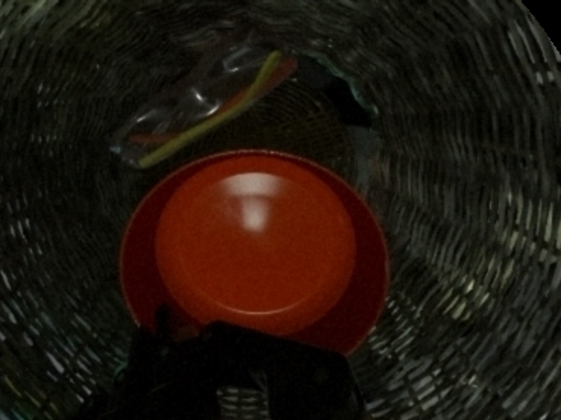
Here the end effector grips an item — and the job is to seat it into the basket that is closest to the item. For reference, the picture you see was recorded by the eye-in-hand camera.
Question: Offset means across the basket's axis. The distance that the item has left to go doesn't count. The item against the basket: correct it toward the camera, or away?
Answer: toward the camera

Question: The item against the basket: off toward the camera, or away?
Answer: away

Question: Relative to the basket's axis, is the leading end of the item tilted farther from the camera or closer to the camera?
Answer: farther

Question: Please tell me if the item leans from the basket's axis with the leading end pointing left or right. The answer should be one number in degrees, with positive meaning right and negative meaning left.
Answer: +1
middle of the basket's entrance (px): [253, 188]
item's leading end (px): [255, 248]
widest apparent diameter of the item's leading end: 167 px
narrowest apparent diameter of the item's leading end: 152 px
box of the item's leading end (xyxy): [172, 163, 339, 316]
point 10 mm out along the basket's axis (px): [253, 194]

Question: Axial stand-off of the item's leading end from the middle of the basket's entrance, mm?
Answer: Can't tell exactly from this far: roughly 0 to 16 mm. A closer look would settle it.
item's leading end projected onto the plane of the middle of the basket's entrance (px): [255, 242]
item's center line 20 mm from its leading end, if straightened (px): [255, 269]
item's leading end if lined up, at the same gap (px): [253, 192]
